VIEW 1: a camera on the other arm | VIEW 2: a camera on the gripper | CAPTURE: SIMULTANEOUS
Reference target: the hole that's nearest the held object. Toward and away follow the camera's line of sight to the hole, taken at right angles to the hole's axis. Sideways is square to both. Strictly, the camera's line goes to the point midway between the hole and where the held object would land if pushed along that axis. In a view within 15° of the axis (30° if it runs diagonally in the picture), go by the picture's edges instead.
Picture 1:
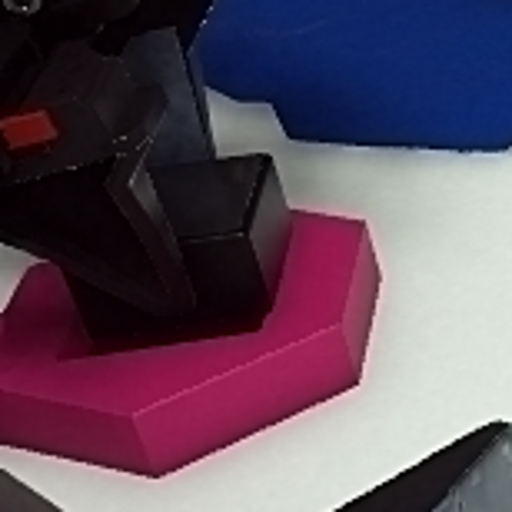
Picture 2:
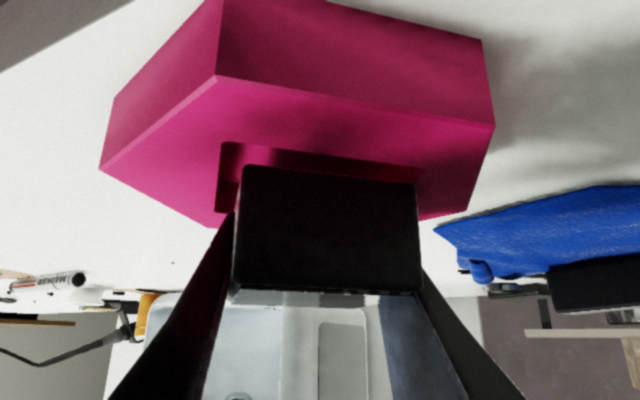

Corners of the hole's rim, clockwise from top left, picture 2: (221, 140), (429, 169), (354, 225), (213, 212)
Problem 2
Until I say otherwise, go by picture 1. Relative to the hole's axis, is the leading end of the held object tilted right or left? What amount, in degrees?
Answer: Left, 0.2°
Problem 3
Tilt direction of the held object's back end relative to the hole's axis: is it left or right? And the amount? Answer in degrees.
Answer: Right, 0.2°
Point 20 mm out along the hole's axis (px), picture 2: (304, 258)
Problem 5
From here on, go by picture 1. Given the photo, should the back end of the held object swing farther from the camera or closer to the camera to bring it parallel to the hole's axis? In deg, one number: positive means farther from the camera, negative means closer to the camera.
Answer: 0.4
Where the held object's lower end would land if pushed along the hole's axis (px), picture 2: (312, 200)
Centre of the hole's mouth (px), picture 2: (305, 194)
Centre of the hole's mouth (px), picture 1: (179, 294)
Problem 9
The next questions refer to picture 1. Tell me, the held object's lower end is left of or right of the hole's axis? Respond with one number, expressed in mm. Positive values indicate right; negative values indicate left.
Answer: 5.8
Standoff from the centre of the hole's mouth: 0.5 mm
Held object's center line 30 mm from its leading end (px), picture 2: (310, 297)
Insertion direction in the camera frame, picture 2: [0.01, -0.94, 0.34]
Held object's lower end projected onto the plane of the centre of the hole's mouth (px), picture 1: (198, 284)
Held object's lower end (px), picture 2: (312, 201)
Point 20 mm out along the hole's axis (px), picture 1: (159, 240)
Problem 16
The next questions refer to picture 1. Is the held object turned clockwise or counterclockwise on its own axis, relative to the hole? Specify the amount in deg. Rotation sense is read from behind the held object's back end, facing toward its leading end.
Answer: Counterclockwise, 1.2°
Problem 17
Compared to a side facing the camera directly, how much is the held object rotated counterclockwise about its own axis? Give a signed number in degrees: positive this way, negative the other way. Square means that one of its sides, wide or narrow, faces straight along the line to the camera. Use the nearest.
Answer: -19.2
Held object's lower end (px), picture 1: (198, 283)
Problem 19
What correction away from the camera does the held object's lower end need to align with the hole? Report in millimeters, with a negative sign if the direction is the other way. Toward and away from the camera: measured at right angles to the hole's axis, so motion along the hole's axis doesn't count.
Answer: -1.7
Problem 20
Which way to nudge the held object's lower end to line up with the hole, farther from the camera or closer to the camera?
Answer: Closer
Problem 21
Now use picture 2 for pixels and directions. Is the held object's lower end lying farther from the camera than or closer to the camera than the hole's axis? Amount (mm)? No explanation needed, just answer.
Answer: Farther, 5.5 mm
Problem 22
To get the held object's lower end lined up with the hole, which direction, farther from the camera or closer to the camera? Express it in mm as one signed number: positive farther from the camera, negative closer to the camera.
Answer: -5.5
